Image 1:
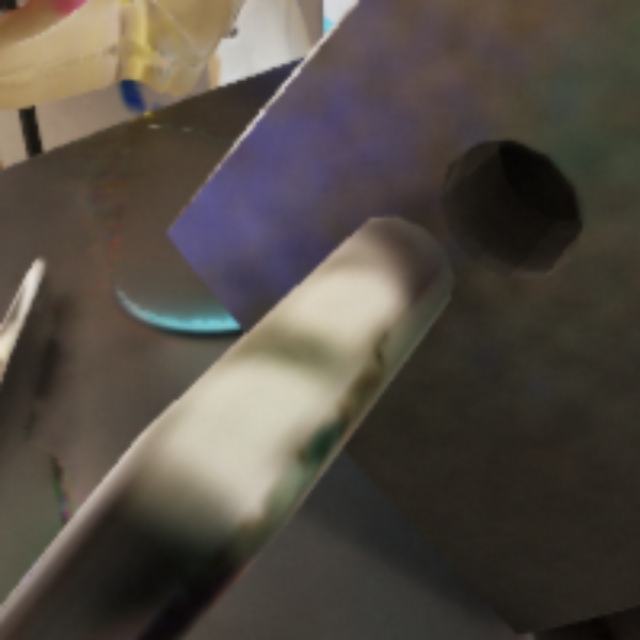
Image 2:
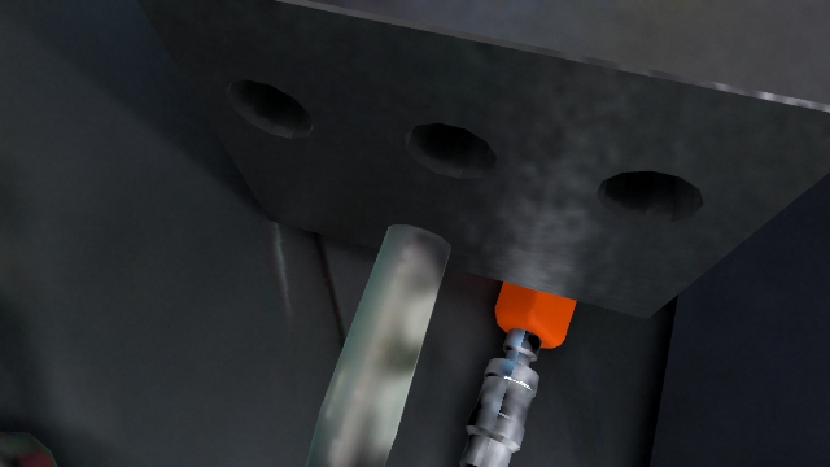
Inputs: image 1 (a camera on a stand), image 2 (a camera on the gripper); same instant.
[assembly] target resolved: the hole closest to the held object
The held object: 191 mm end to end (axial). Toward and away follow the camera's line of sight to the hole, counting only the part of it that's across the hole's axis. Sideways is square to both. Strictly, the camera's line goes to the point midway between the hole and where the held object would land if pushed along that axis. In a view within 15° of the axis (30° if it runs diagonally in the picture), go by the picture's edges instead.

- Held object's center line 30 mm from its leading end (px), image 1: [202, 483]
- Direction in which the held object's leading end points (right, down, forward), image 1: [0.44, -0.43, 0.79]
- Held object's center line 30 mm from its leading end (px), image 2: [357, 419]
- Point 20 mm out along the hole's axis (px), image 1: [424, 296]
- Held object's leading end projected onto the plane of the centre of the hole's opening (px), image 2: [450, 142]
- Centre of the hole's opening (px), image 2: [450, 152]
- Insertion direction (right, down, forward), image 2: [0.28, -0.88, 0.39]
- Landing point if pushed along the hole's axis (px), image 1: [488, 189]
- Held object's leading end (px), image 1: [402, 266]
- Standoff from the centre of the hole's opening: 19.5 mm
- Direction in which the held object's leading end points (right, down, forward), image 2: [0.31, -0.90, 0.31]
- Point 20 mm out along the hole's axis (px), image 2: [420, 249]
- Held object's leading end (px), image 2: [419, 238]

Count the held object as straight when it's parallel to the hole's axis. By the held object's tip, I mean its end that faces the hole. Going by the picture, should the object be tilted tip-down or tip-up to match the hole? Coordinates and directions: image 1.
tip-down

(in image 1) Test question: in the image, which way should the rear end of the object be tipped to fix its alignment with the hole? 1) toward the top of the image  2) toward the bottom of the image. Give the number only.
1
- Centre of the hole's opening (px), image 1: [509, 212]
